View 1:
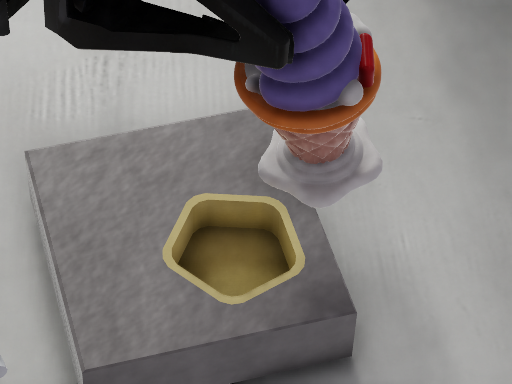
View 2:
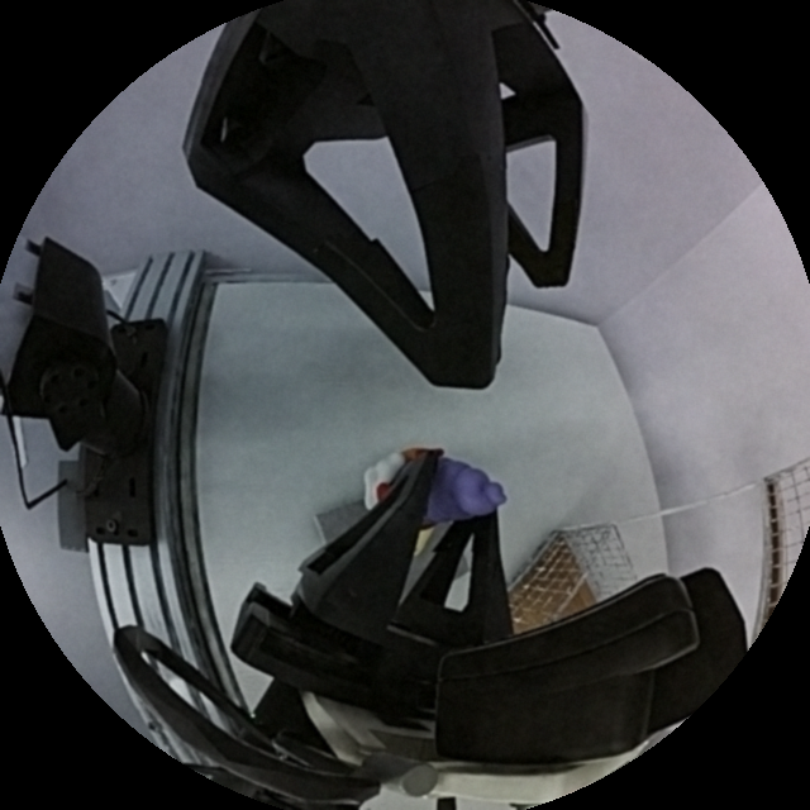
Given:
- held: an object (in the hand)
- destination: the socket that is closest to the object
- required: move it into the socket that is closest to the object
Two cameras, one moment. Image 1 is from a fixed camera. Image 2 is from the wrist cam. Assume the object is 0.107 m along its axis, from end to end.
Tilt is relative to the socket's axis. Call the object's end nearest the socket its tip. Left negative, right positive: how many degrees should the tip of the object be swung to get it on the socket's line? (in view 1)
-7.7°
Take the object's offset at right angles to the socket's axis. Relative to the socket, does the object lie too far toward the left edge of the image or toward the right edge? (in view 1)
It lies too far toward the right edge.
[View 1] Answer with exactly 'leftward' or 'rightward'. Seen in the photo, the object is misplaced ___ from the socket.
rightward
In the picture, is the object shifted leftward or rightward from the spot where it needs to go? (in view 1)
It's shifted rightward.
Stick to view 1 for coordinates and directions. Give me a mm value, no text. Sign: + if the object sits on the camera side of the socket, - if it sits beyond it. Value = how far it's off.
-17
